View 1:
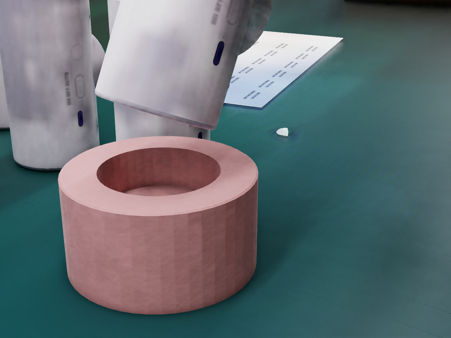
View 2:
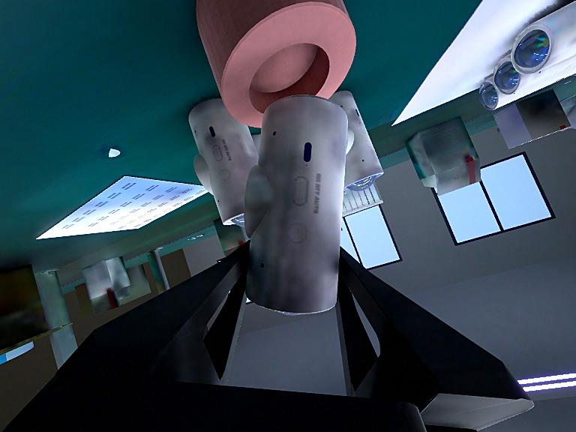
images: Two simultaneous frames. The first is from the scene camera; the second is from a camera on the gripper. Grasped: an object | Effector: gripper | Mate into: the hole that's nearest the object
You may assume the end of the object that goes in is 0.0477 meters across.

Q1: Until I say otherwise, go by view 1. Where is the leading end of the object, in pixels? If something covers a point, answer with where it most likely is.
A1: (155, 113)
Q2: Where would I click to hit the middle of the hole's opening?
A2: (159, 169)
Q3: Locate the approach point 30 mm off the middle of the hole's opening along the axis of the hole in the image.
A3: (156, 96)
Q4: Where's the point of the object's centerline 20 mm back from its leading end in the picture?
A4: (170, 62)
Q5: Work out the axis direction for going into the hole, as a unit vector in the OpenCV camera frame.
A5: [0.00, 0.92, 0.39]
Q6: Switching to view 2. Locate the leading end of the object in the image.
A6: (304, 123)
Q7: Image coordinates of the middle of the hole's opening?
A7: (289, 86)
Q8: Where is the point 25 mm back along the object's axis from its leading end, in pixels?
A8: (301, 165)
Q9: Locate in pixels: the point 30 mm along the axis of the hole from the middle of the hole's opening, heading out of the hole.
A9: (307, 133)
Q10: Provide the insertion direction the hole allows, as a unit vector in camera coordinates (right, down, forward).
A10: [-0.34, -0.94, 0.07]
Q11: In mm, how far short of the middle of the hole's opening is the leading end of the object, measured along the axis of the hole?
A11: 23.6 mm
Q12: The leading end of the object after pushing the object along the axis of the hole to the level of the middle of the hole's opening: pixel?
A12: (290, 86)
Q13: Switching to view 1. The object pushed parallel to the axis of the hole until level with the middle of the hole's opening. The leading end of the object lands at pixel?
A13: (157, 170)
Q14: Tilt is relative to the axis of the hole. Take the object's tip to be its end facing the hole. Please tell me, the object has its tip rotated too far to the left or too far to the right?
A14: Too far to the left.
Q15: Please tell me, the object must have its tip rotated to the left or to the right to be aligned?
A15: To the right.
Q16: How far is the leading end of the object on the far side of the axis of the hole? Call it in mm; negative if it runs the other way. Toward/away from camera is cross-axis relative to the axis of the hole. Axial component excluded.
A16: -0.3
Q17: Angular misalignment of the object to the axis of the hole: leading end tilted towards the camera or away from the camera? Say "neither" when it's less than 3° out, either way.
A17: towards
